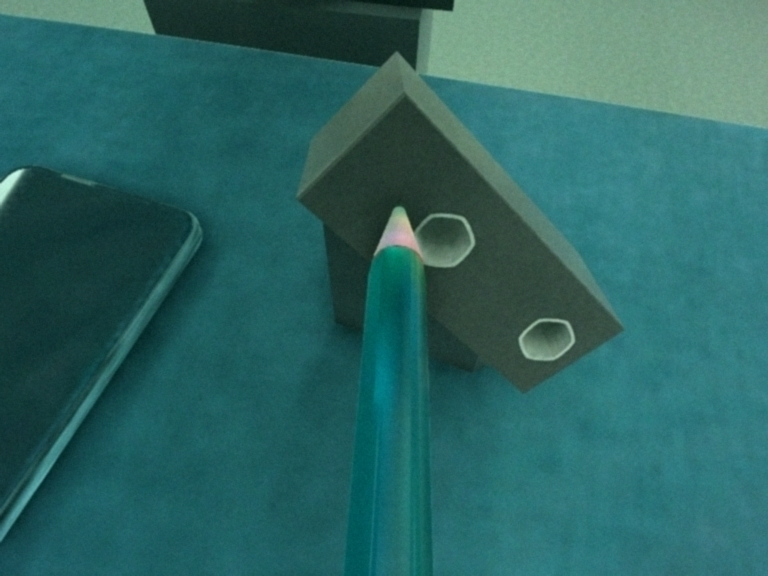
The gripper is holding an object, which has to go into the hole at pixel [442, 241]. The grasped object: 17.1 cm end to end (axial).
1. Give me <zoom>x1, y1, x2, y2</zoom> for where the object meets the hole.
<zoom>250, 50, 490, 290</zoom>
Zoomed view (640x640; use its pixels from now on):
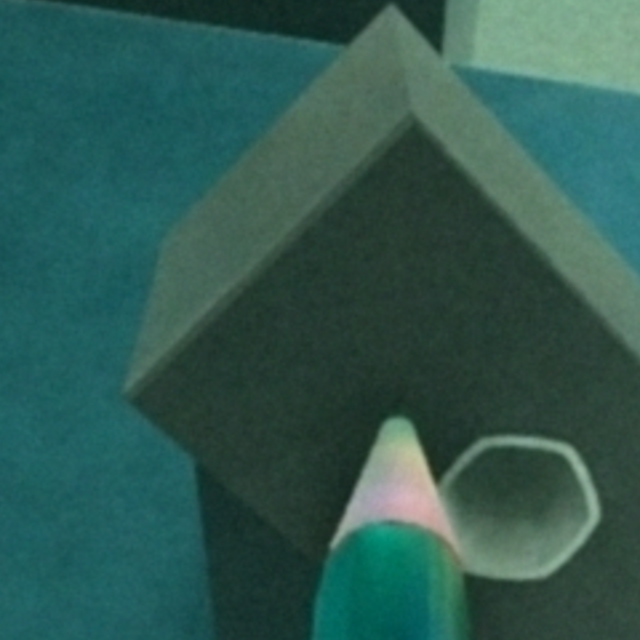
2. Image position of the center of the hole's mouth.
(514, 509)
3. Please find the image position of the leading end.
(398, 401)
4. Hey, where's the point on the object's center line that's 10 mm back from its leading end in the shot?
(395, 507)
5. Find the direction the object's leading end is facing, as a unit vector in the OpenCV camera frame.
[0.04, -0.68, 0.74]
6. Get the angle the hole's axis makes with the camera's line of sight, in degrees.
30.0
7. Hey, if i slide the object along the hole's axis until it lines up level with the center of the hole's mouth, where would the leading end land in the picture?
(397, 392)
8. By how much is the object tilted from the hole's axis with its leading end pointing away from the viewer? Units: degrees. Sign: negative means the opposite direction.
-7.9
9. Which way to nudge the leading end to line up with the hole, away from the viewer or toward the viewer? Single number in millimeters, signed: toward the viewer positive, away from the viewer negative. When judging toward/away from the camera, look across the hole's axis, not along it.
-9.1
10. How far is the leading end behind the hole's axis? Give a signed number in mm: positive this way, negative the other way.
-9.1
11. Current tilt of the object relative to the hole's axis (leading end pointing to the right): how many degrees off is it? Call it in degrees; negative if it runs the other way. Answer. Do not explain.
4.7
